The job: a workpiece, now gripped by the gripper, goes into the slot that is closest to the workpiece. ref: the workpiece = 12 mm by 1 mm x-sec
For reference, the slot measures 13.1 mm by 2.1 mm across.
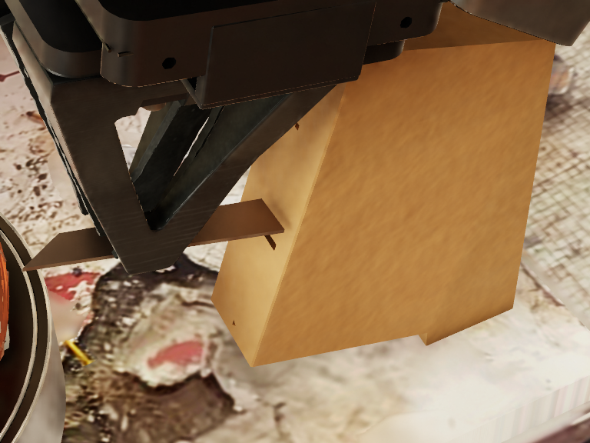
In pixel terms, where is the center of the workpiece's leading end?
(272, 215)
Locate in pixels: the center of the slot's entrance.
(263, 230)
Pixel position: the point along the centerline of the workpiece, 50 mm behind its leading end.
(80, 248)
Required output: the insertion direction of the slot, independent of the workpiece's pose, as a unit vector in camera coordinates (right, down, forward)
[0.86, -0.12, 0.49]
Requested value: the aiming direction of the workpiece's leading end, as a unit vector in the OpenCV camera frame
[0.86, -0.15, 0.49]
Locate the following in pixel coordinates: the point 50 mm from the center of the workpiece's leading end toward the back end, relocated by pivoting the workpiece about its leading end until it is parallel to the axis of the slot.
(79, 242)
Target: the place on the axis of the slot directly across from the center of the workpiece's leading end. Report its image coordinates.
(255, 231)
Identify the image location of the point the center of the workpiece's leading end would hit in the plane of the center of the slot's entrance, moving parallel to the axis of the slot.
(281, 214)
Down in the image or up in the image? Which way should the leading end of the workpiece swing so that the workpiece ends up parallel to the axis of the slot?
down
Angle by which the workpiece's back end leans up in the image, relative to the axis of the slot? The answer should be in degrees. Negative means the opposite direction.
-2
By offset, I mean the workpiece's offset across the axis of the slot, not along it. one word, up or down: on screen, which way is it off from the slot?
up
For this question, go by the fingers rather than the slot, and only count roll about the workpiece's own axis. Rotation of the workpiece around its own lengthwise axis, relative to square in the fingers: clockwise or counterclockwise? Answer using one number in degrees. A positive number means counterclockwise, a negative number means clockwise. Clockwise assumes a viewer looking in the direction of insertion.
1
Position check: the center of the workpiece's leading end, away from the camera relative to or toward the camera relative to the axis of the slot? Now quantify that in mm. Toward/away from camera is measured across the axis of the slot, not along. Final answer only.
toward, 10.2 mm
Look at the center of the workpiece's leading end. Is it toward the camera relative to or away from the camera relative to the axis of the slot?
toward
